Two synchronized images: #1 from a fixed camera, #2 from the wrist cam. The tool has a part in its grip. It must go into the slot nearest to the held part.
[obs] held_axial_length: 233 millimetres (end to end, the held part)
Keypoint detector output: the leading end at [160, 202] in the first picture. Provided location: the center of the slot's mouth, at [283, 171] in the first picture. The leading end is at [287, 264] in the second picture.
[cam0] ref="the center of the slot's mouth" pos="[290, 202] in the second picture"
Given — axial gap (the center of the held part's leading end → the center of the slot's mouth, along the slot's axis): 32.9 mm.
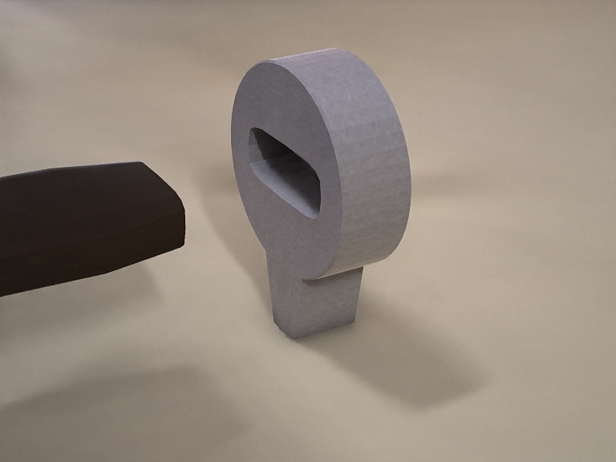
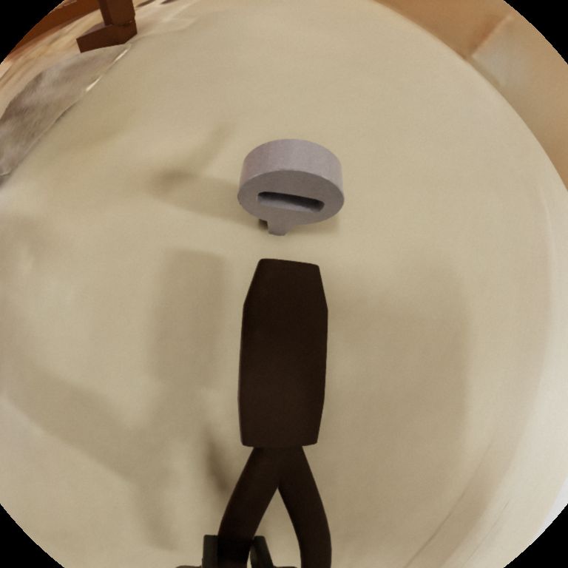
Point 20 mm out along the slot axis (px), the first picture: [209, 188]
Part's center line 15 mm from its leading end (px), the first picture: [100, 215]
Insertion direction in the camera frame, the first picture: [0.86, -0.22, 0.47]
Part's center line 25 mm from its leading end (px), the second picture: [286, 318]
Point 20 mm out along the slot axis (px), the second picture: [289, 238]
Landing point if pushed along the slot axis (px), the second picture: [290, 203]
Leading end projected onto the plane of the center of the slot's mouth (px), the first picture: [283, 174]
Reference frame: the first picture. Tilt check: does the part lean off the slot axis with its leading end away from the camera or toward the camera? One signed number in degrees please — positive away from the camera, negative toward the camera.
2.0
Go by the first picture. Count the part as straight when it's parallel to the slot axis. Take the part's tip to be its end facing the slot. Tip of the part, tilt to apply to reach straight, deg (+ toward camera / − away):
2.0°
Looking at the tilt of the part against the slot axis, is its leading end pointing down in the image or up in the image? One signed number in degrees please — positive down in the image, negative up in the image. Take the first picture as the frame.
1.0
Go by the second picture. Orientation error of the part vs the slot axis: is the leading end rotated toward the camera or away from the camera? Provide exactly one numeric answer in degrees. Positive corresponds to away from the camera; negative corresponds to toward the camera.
1.5
